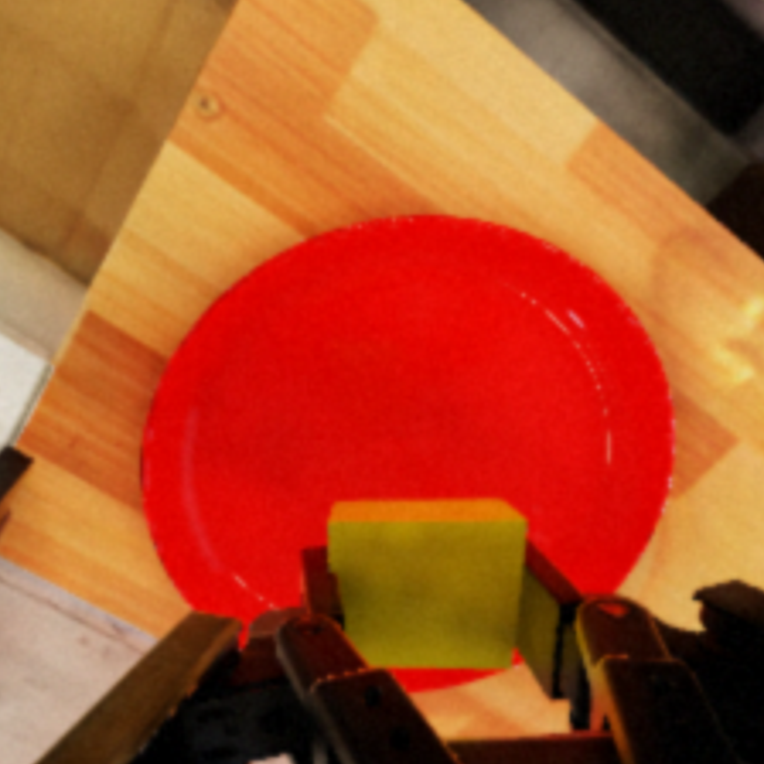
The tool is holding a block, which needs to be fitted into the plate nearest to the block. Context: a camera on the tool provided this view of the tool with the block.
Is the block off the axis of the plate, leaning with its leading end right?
Yes
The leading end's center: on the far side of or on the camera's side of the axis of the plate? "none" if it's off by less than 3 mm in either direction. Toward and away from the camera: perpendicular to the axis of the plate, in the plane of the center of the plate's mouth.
Camera's side
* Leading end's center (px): (416, 565)
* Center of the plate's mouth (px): (401, 497)
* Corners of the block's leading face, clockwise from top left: (334, 498), (503, 497), (492, 628), (340, 626)
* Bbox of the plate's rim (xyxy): [145, 224, 668, 690]
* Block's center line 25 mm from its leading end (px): (422, 628)
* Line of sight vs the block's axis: 34.0 degrees
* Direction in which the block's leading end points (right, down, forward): [0.12, -0.47, 0.87]
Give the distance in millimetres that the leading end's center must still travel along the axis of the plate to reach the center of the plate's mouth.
Unclear from this far: roughly 51 to 77 mm. A closer look would settle it.
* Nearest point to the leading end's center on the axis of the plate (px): (432, 608)
